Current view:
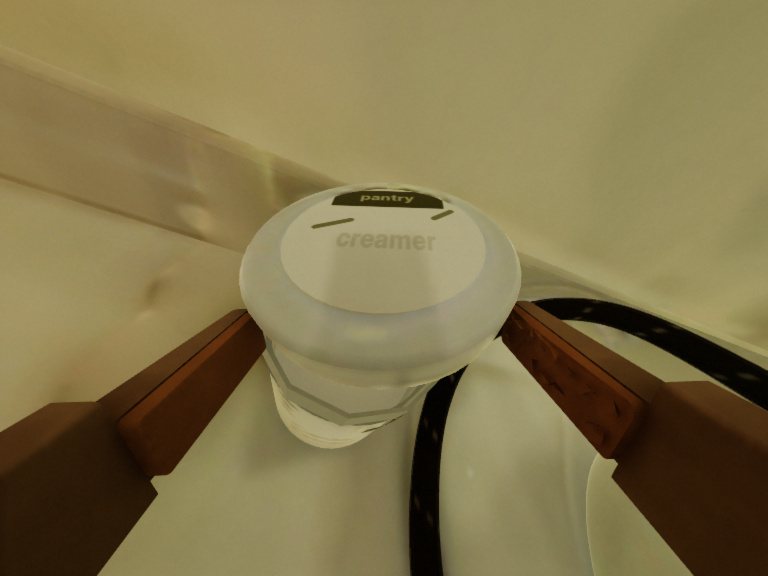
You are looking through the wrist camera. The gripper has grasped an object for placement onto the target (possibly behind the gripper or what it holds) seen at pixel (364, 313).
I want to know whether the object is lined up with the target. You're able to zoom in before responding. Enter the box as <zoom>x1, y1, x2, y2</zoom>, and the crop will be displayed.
<zoom>180, 156, 600, 576</zoom>
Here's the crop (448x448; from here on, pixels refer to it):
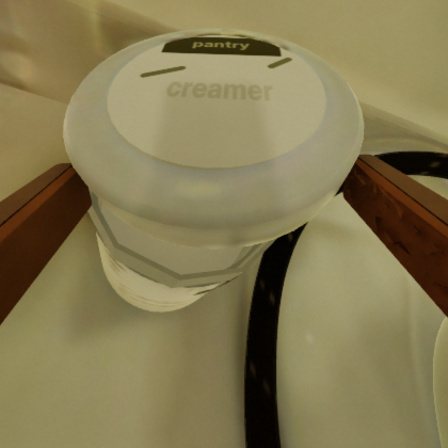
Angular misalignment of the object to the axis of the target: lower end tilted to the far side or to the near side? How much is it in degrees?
far side, 7°
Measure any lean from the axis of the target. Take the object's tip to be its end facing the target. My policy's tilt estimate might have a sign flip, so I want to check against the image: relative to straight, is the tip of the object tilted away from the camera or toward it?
The tip is tilted away from the camera.
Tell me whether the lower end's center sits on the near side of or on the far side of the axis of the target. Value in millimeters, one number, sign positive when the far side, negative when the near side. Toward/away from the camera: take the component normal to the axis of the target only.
5.8
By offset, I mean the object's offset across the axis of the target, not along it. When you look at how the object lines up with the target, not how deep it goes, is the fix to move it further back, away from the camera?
No
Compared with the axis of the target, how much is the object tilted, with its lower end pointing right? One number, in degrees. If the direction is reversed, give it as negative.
19
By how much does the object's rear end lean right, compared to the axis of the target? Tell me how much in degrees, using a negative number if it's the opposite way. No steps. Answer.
-19
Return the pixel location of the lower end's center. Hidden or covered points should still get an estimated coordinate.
(215, 123)
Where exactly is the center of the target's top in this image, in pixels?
(197, 167)
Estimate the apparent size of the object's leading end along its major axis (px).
260 px
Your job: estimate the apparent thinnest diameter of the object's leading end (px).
190 px
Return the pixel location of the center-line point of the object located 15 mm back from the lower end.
(215, 89)
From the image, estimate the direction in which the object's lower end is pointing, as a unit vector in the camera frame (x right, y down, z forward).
[0.01, 0.67, 0.75]
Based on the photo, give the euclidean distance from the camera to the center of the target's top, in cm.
9.9 cm
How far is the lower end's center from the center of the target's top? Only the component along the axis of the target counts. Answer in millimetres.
20.7 mm
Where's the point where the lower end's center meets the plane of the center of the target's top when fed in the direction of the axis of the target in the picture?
(199, 156)
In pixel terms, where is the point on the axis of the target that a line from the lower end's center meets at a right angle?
(214, 134)
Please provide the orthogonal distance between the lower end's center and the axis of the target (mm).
5.9 mm
